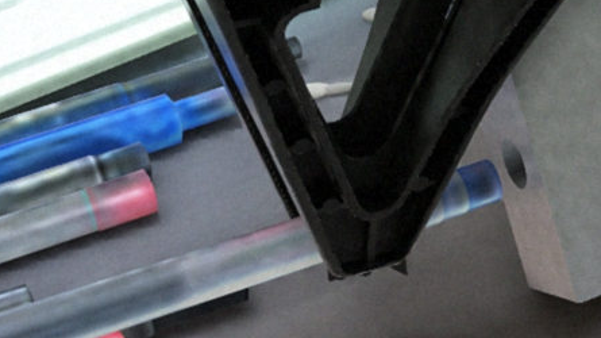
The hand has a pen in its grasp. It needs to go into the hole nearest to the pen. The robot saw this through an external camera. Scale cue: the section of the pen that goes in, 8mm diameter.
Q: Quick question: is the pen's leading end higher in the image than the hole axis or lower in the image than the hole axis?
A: Lower
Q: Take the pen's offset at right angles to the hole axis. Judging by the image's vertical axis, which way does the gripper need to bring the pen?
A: Up
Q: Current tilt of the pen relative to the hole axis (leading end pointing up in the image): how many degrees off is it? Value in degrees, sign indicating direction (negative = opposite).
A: -2
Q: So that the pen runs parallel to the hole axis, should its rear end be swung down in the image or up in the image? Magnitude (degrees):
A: 2 degrees down
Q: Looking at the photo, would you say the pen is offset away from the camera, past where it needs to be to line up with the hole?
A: Yes
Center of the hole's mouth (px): (513,163)
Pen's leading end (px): (495,179)
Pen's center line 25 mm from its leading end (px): (361,223)
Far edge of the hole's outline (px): (505,166)
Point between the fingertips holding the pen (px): (349,239)
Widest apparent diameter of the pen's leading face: 43 px
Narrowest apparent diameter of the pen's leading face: 15 px
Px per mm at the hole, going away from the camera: 2.0
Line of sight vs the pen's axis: 70 degrees
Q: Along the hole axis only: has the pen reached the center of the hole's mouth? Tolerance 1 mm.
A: No
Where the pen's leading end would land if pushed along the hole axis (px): (510,173)
